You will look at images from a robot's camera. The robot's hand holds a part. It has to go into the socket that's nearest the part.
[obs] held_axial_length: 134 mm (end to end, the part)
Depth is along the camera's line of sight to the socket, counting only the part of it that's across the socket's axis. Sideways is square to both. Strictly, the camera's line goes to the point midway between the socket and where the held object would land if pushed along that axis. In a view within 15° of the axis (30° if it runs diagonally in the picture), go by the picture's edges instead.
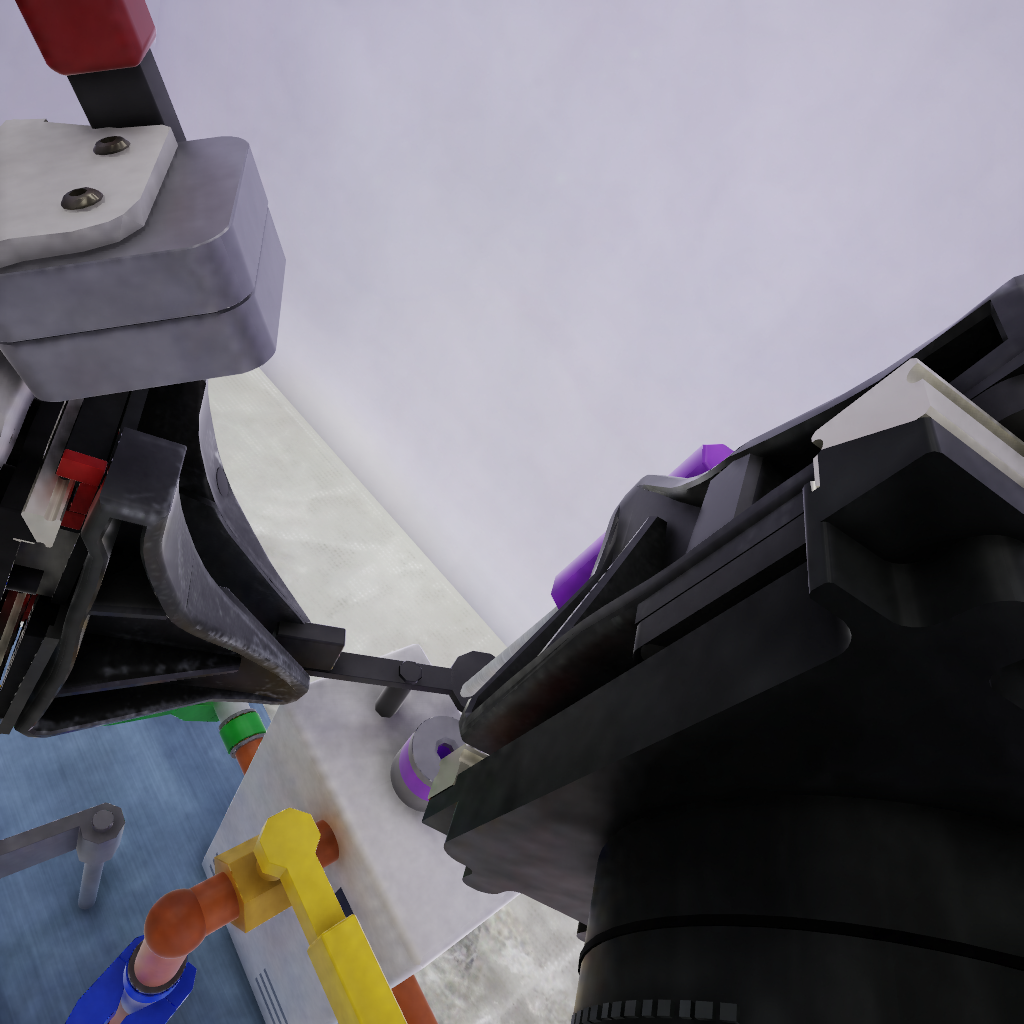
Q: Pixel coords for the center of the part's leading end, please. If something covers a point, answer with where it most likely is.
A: (463, 693)

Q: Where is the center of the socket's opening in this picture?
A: (447, 750)

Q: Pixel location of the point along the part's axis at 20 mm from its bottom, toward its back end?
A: (490, 671)

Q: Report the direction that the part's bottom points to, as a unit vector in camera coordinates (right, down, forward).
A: [-0.51, 0.55, 0.66]

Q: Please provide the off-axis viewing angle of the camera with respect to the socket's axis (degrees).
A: 33

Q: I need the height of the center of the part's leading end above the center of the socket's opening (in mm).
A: 27

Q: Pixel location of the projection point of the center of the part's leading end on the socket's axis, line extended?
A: (477, 716)

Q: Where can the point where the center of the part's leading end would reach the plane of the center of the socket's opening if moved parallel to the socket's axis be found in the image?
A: (434, 728)

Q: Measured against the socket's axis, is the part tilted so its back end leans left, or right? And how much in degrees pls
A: 7 degrees right

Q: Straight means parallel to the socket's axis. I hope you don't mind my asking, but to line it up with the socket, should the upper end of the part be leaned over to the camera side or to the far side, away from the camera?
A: Far side

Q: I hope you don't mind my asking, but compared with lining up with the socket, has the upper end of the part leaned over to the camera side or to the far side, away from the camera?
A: Camera side

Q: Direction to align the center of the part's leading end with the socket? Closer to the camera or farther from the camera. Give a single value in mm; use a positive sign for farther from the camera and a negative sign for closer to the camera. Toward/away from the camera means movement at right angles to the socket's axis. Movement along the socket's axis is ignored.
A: -3

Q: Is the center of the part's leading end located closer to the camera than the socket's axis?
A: No
